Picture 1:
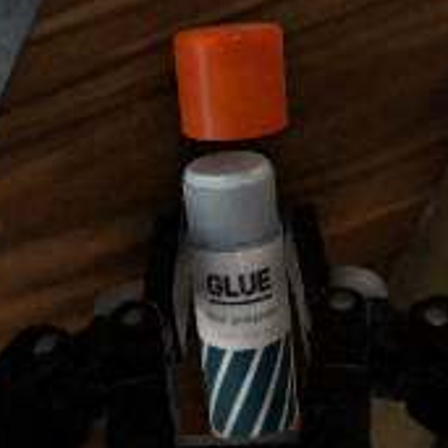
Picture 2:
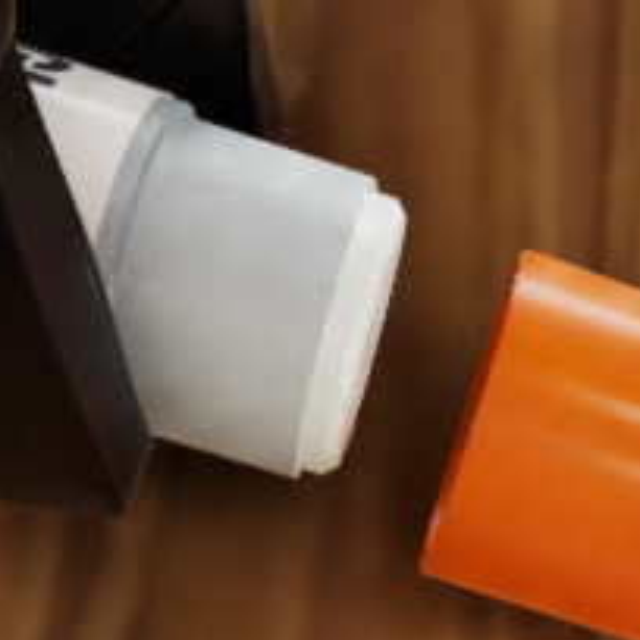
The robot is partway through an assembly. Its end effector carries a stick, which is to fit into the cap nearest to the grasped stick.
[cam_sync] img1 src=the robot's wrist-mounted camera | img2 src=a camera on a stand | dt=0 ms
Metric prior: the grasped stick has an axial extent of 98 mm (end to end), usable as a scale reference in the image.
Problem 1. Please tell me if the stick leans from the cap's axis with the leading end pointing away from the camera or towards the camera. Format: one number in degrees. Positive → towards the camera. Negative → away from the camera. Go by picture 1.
1
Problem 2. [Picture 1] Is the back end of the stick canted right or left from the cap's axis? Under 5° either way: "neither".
neither
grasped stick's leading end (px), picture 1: [226, 162]
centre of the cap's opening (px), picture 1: [235, 126]
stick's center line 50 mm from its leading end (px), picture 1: [244, 326]
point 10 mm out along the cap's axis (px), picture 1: [238, 163]
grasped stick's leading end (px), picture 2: [373, 345]
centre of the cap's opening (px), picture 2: [469, 415]
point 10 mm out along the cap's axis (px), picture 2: [352, 375]
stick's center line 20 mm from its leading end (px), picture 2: [132, 269]
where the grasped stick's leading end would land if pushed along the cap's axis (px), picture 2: [479, 381]
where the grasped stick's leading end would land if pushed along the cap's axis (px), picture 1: [223, 128]
